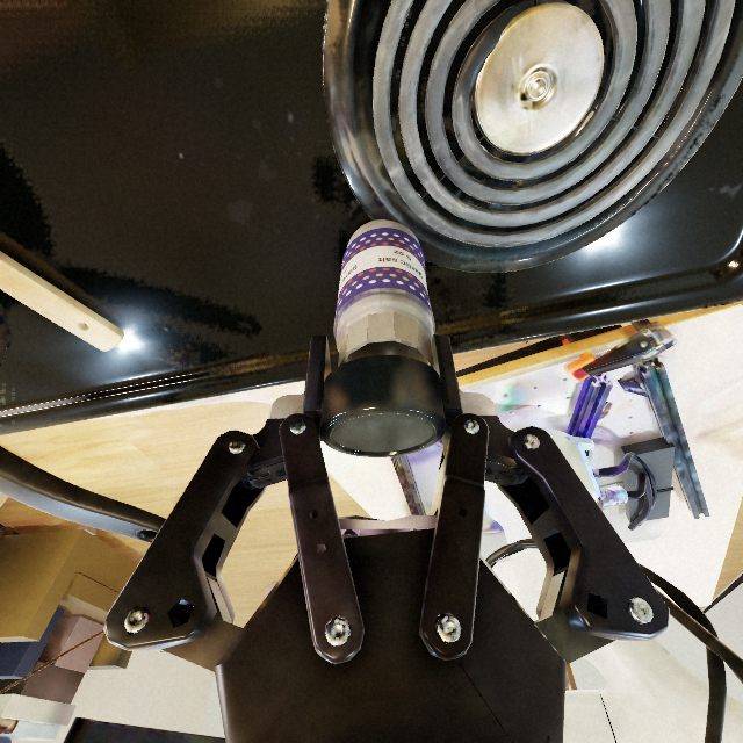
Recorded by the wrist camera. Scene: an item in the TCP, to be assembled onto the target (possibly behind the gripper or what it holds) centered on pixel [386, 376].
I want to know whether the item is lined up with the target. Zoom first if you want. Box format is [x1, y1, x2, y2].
[270, 280, 470, 480]
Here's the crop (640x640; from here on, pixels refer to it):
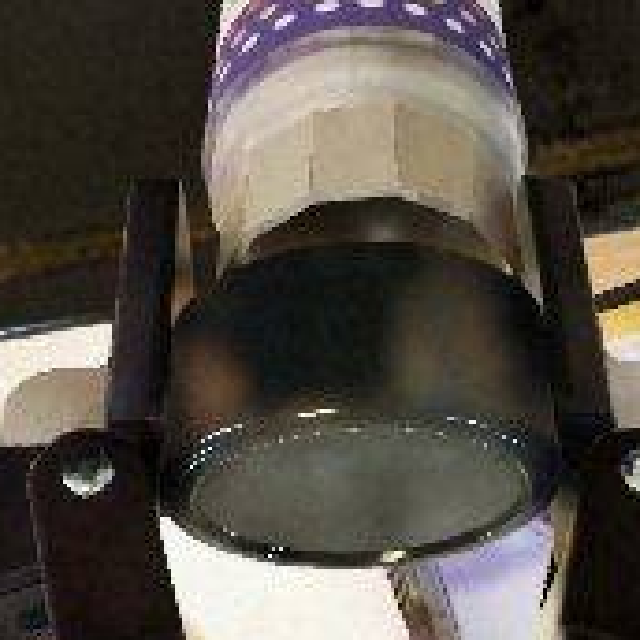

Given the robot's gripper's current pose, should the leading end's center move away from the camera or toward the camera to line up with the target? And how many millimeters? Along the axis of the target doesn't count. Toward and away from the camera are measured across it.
away, 2 mm

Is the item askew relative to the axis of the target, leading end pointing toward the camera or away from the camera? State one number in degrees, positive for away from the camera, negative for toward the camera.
-14

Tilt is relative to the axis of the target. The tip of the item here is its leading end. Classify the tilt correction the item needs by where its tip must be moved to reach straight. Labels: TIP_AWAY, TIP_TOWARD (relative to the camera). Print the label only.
TIP_AWAY
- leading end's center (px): [359, 340]
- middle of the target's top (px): [370, 308]
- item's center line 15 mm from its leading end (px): [361, 454]
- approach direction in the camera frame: [0.01, -0.68, 0.73]
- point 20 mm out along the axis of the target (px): [373, 430]
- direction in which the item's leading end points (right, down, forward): [0.00, -0.84, 0.54]
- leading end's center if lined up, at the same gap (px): [371, 353]
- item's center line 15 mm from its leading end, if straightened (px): [360, 436]
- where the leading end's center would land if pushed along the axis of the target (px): [358, 295]
